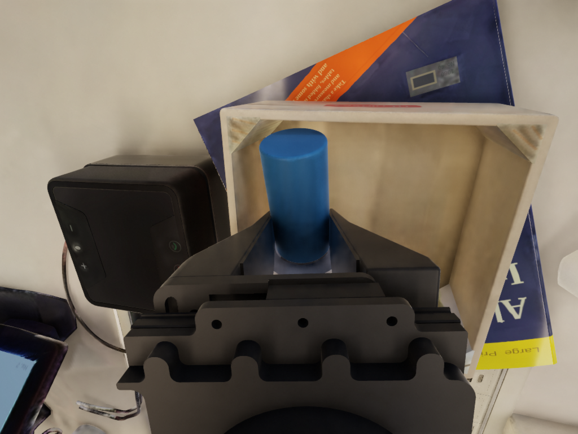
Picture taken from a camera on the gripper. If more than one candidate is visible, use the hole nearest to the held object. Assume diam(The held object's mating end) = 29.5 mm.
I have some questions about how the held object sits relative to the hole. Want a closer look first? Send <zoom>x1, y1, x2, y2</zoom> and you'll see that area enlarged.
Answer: <zoom>220, 120, 450, 350</zoom>
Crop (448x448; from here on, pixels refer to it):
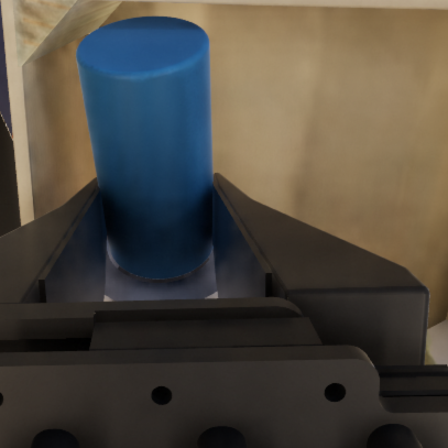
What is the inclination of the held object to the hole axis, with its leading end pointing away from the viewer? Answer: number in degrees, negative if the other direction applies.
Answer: -4
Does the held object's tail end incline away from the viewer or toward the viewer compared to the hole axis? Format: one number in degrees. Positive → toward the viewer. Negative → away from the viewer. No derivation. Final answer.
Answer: -4
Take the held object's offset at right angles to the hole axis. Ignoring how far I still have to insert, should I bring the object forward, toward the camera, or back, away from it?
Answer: I should bring it back.
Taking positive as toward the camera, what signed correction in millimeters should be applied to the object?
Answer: -3.1 mm
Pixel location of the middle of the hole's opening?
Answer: x=160, y=240
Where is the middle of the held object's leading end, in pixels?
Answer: x=161, y=242
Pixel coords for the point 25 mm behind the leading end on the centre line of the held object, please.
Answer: x=154, y=170
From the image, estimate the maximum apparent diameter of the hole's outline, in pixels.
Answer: 109
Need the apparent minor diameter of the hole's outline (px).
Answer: 80
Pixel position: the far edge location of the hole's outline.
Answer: x=156, y=202
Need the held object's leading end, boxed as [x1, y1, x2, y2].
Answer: [109, 208, 214, 281]
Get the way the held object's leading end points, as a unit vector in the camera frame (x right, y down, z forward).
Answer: [0.10, 0.78, 0.62]
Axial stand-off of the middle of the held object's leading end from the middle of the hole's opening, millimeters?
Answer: 2.4 mm
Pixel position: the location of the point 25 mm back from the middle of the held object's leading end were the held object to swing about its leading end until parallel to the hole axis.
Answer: x=154, y=174
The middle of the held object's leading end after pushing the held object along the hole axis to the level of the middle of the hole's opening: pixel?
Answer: x=162, y=247
